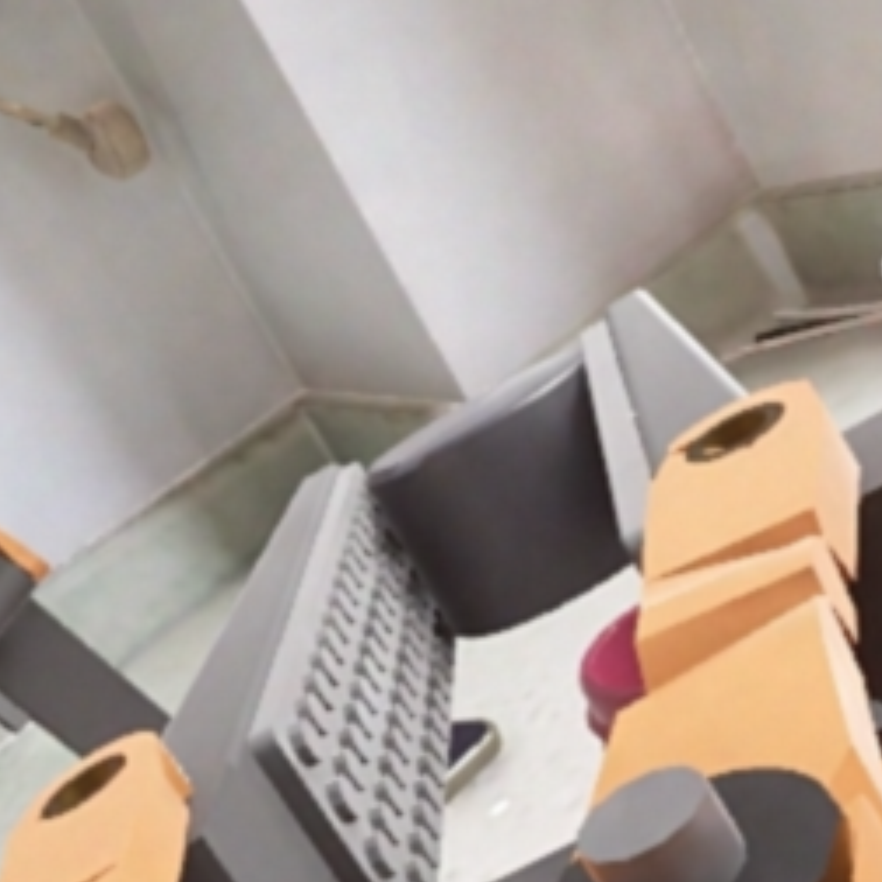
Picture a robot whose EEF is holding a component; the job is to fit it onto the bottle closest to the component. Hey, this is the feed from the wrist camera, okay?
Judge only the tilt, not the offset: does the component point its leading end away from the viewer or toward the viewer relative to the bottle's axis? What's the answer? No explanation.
Toward
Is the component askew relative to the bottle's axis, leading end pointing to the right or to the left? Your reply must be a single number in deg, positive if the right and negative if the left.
1
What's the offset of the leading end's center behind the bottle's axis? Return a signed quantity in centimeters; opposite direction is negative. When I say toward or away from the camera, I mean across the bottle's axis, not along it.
-0.7
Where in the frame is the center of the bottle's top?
(667, 634)
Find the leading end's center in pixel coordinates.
(567, 571)
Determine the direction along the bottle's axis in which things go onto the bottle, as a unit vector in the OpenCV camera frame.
[0.49, 0.83, 0.28]
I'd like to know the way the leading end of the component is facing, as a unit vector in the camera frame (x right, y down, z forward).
[0.50, 0.86, 0.10]
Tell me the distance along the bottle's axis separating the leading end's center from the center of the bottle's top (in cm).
1.5
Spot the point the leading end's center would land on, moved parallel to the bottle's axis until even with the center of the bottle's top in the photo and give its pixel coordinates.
(632, 688)
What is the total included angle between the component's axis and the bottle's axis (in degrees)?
11
